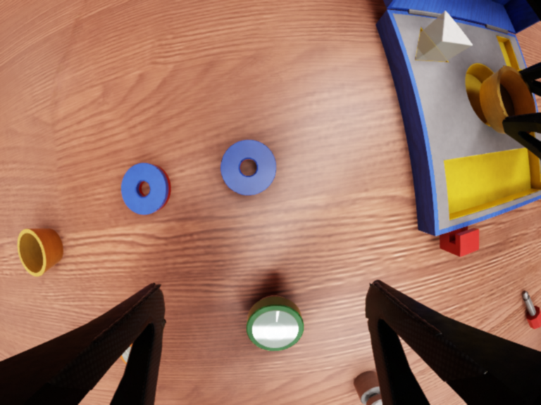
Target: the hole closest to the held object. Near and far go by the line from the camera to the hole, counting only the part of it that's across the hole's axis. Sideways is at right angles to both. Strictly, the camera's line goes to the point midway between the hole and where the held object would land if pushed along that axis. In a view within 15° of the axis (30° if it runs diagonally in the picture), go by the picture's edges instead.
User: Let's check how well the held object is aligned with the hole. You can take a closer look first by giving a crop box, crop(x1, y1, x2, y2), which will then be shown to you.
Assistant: crop(361, 30, 541, 210)
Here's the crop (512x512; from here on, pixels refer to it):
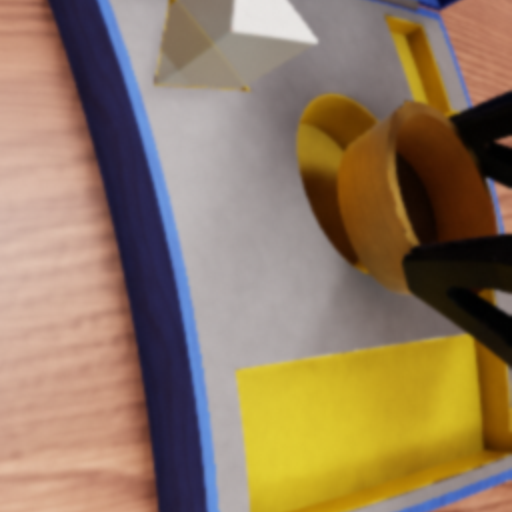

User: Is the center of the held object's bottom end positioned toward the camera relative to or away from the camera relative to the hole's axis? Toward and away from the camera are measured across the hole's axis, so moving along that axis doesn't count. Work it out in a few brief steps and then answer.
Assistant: Leading end at [388, 215], hole at [362, 182]
Gap along the axis ≈ 3.1 mm
Pushed straight in, it lands at [382, 216]
Its miss has a component of 7.6 px away from the camera
Scale that way ≈ 1.72 px/mm
Offset = 7.6 / 1.72 = 4.4 mm
=> away

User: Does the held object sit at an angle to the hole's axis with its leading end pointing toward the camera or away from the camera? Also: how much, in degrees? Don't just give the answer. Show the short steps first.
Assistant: Leading end at [388, 215]
20 mm back along its center line: [433, 201]
If it were straight, that would be at [434, 202]
The difference has a component of 0.5 px toward the camera
At about 1.61 px/mm, that's 0.5 / 1.61 = 0.3 mm
Its tail end leans asin(0.3 / 20) = 1° that way, so its leading end points away from the camera
=> away, 1 degree

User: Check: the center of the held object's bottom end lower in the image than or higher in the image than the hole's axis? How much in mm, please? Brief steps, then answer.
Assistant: Leading end at [388, 215], hole at [362, 182]
Gap along the axis ≈ 3.1 mm
Pushed straight in, it lands at [382, 216]
Its miss has a component of 38.3 px down in the image
Scale that way ≈ 3.24 px/mm
Offset = 38.3 / 3.24 = 11.8 mm
=> lower, 11.8 mm
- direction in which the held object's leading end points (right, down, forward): [0.00, -0.08, 1.00]
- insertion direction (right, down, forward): [-0.03, -0.09, 1.00]
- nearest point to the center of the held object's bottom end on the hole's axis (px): [368, 180]
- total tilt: 1 degree
